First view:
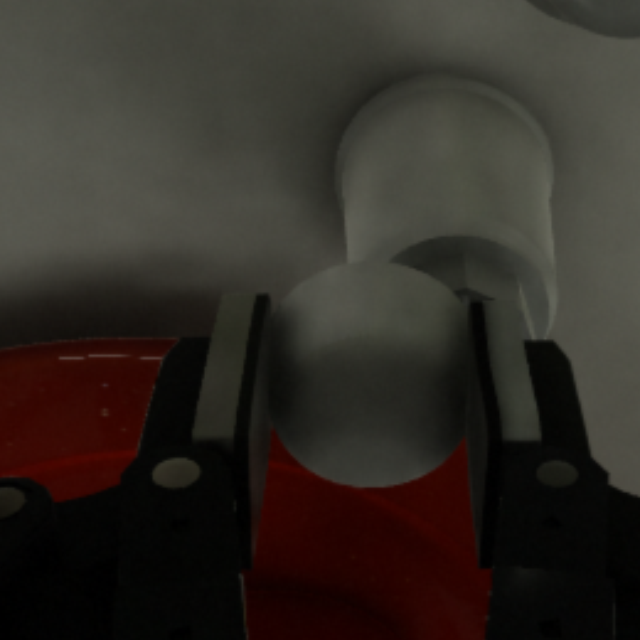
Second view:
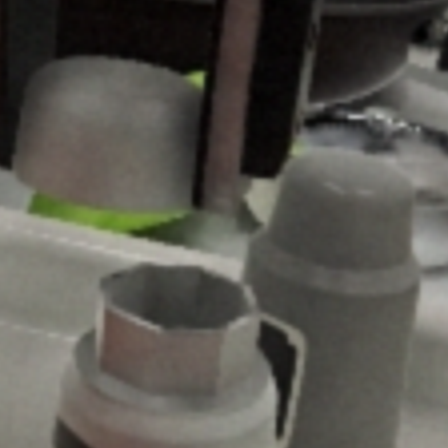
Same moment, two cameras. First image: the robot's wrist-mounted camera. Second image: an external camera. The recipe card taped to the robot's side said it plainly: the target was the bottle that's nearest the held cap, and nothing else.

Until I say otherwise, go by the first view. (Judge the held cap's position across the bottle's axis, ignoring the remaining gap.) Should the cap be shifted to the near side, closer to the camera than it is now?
No
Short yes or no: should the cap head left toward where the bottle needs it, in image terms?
No
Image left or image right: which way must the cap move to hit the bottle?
Image right
